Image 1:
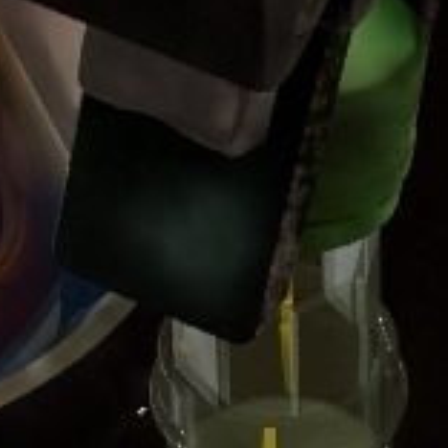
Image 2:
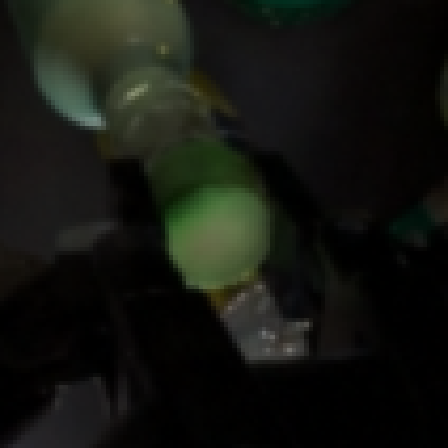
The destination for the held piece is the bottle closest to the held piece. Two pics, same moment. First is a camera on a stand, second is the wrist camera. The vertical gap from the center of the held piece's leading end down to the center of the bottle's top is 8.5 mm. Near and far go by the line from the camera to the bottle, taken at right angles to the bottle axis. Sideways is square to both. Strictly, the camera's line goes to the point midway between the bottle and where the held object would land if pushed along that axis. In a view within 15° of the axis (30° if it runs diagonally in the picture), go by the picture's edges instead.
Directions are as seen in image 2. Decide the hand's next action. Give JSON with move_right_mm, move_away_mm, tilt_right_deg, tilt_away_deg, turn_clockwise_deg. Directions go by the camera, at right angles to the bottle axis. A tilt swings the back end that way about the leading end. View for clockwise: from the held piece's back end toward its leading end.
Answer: {"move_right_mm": 0.5, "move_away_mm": -0.2, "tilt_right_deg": 3, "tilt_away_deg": 9, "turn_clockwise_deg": 0}
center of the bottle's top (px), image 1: [274, 244]
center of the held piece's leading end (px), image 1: [270, 174]
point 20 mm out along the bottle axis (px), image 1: [270, 84]
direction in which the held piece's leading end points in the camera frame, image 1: [-0.12, 0.78, 0.62]
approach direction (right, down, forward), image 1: [0.04, 0.74, 0.67]
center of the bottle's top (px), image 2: [186, 172]
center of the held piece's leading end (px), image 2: [196, 194]
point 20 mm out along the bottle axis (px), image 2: [216, 223]
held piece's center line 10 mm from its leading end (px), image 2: [206, 217]
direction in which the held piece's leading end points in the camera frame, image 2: [-0.04, -0.43, 0.90]
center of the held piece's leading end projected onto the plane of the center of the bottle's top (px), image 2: [184, 173]
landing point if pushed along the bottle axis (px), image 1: [272, 241]
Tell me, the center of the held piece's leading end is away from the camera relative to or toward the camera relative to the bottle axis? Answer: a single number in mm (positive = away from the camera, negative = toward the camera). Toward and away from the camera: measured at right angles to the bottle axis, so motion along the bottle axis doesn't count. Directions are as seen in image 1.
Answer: 0.5
